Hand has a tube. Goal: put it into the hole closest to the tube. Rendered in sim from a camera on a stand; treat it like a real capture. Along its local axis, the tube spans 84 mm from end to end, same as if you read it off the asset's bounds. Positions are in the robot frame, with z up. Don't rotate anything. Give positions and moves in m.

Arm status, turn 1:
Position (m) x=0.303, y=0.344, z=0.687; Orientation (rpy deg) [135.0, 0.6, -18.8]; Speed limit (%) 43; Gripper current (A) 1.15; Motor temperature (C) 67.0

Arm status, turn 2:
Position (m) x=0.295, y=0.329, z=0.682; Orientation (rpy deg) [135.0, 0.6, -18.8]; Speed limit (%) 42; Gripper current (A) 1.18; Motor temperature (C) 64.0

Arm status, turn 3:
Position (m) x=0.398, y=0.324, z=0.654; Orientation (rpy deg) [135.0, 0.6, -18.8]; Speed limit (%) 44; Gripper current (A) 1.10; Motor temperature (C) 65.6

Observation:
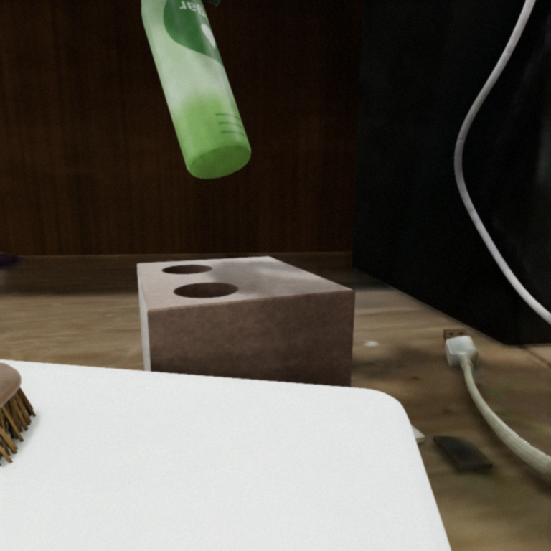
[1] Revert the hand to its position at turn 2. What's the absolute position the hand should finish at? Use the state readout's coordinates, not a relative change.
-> x=0.295, y=0.329, z=0.682
